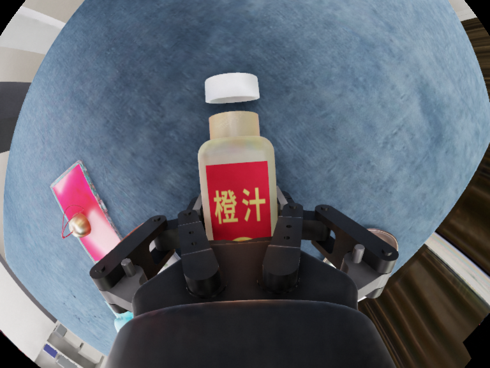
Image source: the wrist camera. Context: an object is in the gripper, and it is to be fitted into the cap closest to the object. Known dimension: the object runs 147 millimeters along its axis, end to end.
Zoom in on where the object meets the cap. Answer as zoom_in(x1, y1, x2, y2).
zoom_in(150, 80, 340, 270)
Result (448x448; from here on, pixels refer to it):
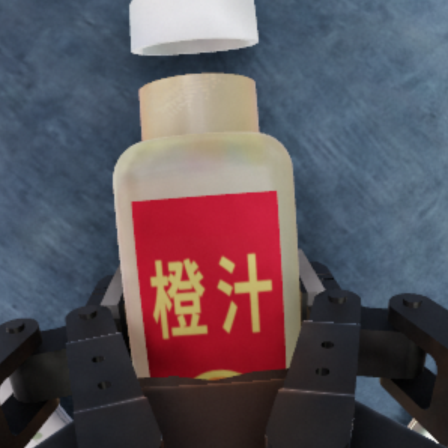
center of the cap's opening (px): (194, 46)
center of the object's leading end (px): (197, 87)
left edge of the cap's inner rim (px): (138, 52)
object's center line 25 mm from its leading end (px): (203, 169)
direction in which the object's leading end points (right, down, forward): [-0.07, -0.99, -0.12]
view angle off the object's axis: 77 deg
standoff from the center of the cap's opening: 13.3 mm
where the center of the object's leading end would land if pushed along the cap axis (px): (193, 44)
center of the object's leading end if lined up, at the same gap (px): (198, 88)
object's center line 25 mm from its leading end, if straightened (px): (203, 168)
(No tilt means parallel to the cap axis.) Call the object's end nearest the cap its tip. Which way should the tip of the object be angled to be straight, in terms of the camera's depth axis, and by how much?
Toward the camera, 11°
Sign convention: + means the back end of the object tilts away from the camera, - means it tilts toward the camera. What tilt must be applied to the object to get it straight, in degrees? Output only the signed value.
+11
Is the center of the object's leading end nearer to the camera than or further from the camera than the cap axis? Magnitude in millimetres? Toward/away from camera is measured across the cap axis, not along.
Unclear from this view: somewhere between 13.0 mm nearer and 4.0 mm further. I'd look again from closer, or from another side.
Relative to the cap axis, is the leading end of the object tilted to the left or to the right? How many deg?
0 deg
